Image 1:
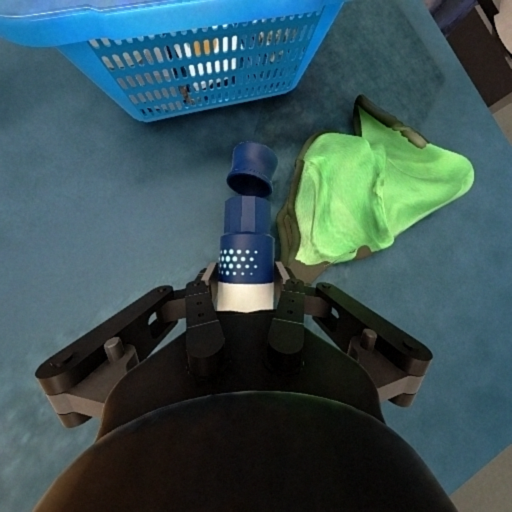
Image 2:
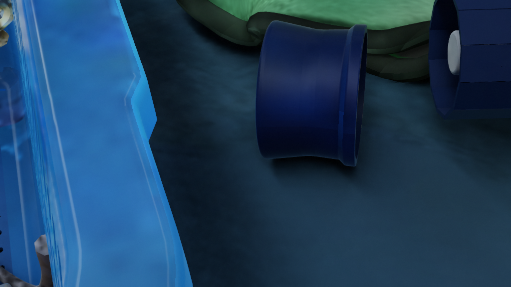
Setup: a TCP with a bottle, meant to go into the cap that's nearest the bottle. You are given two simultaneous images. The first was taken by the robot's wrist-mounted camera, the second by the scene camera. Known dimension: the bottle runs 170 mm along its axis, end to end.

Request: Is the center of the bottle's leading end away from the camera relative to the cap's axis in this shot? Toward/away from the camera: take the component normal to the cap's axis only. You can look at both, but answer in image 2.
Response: No
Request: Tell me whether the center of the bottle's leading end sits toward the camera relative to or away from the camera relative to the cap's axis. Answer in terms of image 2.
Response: Toward
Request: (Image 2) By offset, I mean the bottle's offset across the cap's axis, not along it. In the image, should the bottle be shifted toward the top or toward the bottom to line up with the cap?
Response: Toward the bottom
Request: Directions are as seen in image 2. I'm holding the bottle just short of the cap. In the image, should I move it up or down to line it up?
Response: down
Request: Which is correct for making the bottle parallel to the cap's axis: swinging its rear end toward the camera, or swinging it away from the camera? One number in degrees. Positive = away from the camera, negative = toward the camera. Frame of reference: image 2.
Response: -10
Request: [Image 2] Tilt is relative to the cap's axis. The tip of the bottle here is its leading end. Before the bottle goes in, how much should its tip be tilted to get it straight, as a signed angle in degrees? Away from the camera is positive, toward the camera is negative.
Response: +10°
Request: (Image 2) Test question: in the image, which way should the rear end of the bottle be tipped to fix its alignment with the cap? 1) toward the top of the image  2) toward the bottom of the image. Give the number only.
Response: 2
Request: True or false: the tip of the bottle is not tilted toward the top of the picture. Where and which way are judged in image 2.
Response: True
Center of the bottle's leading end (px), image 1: (247, 204)
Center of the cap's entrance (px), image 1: (249, 187)
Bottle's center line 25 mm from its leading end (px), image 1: (247, 231)
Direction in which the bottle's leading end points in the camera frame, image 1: [0.02, -1.00, 0.04]
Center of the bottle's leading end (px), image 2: (443, 53)
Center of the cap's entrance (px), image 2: (361, 96)
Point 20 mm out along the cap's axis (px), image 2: (422, 100)
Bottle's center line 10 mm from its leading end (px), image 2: (474, 52)
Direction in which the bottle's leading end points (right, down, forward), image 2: [-1.00, 0.02, 0.02]
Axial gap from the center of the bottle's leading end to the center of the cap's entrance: 25 mm
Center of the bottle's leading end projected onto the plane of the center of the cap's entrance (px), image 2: (363, 49)
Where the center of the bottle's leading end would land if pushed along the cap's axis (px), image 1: (253, 179)
